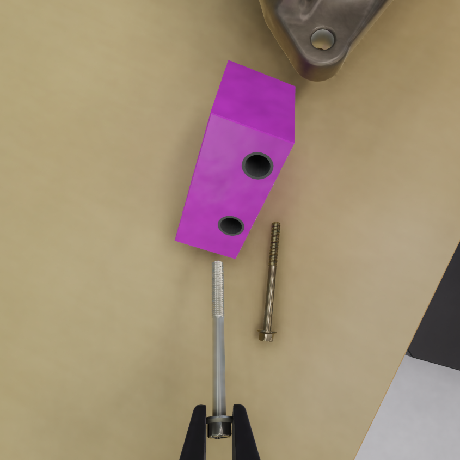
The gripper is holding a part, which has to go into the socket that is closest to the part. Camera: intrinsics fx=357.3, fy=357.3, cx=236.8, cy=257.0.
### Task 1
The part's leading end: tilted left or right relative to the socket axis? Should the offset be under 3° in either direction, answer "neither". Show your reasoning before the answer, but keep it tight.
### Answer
Leading end at (217, 262)
50 mm back along its center line: (218, 390)
If it were straight, that would be at (193, 383)
The difference has a component of 26.7 px right
At about 3.12 px/mm, that's 26.7 / 3.12 = 8.6 mm
Its back end leans asin(8.6 / 50) = 10° that way, so its leading end points left
=> Left

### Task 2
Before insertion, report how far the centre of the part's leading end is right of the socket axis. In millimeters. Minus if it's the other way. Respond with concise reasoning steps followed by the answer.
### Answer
Leading end at (217, 262), socket at (231, 226)
Gap along the axis ≈ 17.6 mm
Pushed straight in, it lands at (223, 232)
Its miss has a component of 6.2 px left
Scale that way ≈ 2.31 px/mm
Offset = 6.2 / 2.31 = 2.7 mm
=> -2.7

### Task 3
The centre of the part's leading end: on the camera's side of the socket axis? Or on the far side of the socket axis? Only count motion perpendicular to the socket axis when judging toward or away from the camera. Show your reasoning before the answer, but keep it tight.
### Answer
Leading end at (217, 262), socket at (231, 226)
Gap along the axis ≈ 17.6 mm
Pushed straight in, it lands at (223, 232)
Its miss has a component of 7.6 px away from the camera
Scale that way ≈ 1.65 px/mm
Offset = 7.6 / 1.65 = 4.6 mm
=> Far side

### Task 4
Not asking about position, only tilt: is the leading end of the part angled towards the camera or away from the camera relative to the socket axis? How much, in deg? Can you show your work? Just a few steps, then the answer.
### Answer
If it were straight, the part would be seen about 50° from end-on
It's seen about 57° from end-on
Its back end leans 57 - 50 = 7° away from the camera, so its leading end points towards the camera
=> Towards, 7°

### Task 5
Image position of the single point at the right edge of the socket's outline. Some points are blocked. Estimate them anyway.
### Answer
(241, 228)

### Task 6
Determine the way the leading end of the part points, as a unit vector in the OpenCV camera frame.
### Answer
[-0.04, -0.83, 0.55]
